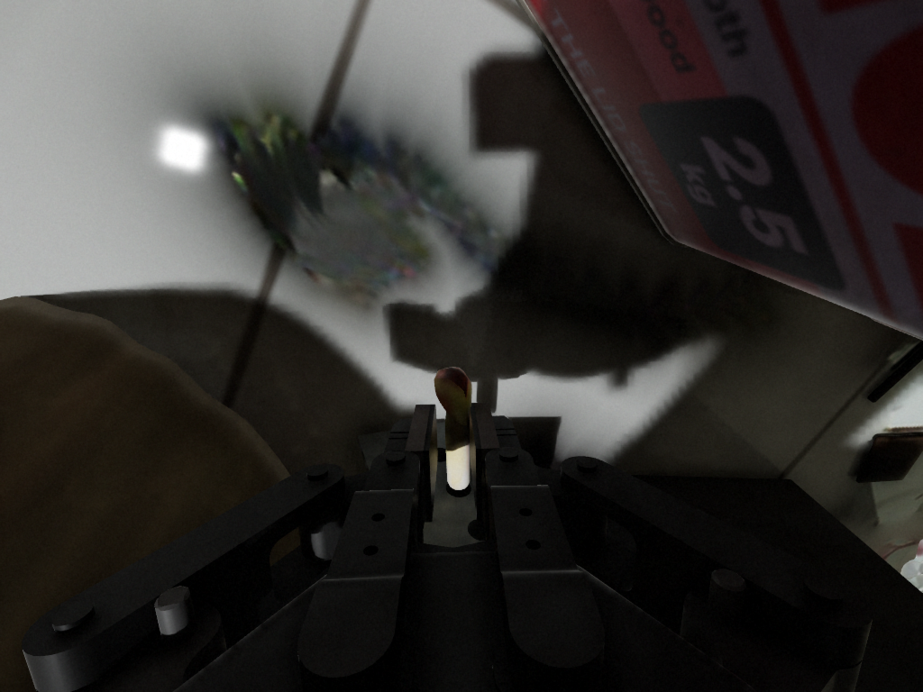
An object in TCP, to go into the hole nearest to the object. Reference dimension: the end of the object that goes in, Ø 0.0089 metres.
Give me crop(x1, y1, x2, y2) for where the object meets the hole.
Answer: crop(410, 420, 520, 530)
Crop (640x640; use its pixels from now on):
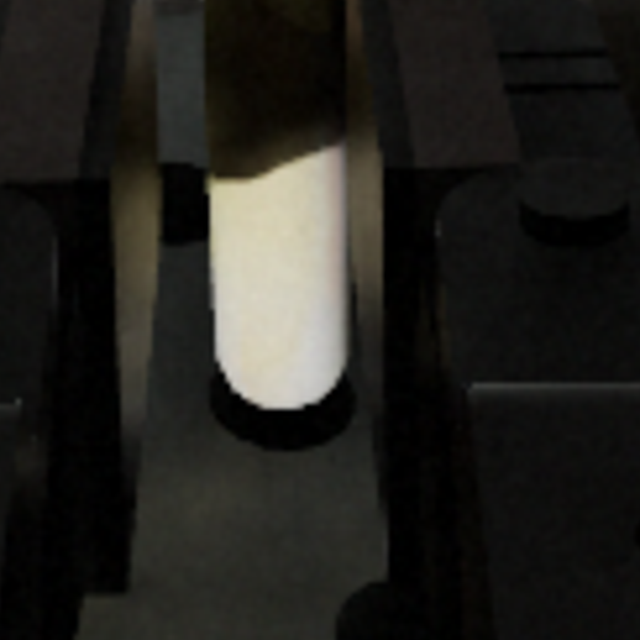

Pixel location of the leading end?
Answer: x=283, y=363

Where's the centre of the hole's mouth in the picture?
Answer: x=281, y=397

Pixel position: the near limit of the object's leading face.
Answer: x=279, y=418

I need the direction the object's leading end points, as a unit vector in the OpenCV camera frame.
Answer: [0.02, 0.82, 0.58]

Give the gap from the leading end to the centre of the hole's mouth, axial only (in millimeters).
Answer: 2.4

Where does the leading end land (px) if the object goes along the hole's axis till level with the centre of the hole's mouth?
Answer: x=281, y=391

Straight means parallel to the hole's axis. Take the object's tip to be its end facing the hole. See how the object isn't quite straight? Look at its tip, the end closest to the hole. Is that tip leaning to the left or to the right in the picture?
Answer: Right

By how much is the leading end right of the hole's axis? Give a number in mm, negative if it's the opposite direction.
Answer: -0.1

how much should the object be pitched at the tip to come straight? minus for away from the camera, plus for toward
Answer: +12°

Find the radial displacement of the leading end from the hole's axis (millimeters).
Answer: 0.6
